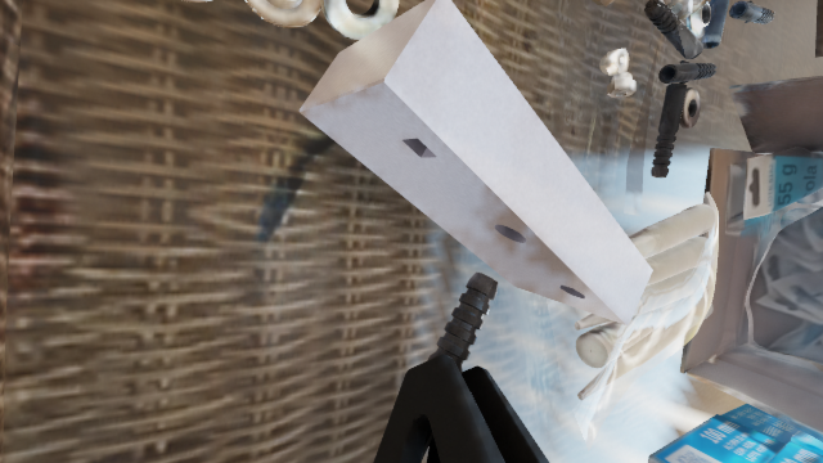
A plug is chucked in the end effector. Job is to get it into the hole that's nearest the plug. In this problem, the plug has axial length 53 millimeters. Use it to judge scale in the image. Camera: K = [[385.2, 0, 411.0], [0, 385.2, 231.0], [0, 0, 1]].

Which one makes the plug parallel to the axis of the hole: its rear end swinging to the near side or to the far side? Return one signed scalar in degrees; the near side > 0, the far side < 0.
-1

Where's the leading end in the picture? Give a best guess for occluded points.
[487, 277]

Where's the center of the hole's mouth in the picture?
[510, 233]

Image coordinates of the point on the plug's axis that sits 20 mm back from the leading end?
[457, 340]

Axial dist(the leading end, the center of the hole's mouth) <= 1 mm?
no

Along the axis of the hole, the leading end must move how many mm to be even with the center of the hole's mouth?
14.2 mm

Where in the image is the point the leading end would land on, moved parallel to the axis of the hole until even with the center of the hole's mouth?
[509, 235]

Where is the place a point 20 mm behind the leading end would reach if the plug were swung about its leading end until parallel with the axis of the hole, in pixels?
[454, 338]

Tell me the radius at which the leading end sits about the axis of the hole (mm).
2.1 mm
